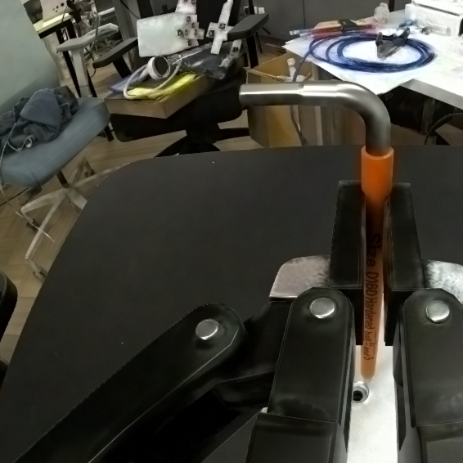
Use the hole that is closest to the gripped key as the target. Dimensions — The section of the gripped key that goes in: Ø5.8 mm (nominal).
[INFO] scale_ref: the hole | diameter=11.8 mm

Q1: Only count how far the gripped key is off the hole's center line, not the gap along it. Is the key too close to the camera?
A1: No.
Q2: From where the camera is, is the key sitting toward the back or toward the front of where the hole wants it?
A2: back
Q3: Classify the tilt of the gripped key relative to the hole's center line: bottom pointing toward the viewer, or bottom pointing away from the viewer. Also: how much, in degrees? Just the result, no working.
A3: 0.6° toward
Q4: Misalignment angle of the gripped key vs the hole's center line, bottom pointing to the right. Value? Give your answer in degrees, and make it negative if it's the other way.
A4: 1.0
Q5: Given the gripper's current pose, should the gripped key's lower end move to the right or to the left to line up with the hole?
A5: left
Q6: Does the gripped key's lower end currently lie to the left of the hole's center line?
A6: no
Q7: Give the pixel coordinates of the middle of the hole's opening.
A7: [357, 392]
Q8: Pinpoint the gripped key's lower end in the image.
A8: [367, 379]
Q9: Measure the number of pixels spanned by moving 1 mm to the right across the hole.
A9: 1.8
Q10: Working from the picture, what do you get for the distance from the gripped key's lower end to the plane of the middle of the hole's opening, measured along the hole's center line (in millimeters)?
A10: 8.6
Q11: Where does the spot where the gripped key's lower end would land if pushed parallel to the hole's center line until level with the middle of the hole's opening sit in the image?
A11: [366, 385]
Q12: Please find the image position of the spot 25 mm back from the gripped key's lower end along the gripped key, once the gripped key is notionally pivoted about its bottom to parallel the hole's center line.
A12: [369, 361]
